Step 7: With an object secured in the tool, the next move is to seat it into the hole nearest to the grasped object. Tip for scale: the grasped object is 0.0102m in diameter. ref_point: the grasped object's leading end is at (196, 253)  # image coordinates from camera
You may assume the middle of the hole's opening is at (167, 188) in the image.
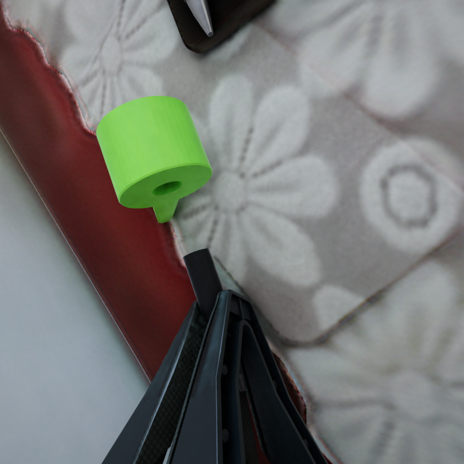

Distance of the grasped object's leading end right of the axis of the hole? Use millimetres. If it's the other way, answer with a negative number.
1.6
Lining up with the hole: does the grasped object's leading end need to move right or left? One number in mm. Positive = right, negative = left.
-1.6
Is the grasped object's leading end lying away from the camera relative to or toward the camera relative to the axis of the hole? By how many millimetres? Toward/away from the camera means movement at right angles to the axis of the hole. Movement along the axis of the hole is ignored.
Away, 8.9 mm
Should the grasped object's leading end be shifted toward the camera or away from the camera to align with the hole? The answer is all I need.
Toward
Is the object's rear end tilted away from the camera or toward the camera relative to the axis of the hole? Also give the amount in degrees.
Toward, 1 deg
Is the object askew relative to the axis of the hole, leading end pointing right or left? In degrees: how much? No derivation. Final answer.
Right, 1 deg
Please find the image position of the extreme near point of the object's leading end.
(195, 251)
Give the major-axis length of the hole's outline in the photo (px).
32 px
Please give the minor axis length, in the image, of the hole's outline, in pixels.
11 px
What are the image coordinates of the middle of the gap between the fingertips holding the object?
(218, 306)
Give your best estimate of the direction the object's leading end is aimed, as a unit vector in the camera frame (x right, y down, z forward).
[-0.34, -0.92, 0.18]
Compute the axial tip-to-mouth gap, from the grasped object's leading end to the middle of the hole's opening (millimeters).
24.2 mm
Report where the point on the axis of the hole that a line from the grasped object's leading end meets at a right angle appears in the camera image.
(190, 251)
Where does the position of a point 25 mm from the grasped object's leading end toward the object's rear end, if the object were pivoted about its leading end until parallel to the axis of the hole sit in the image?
(219, 318)
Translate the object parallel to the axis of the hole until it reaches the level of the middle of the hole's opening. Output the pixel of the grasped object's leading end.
(174, 194)
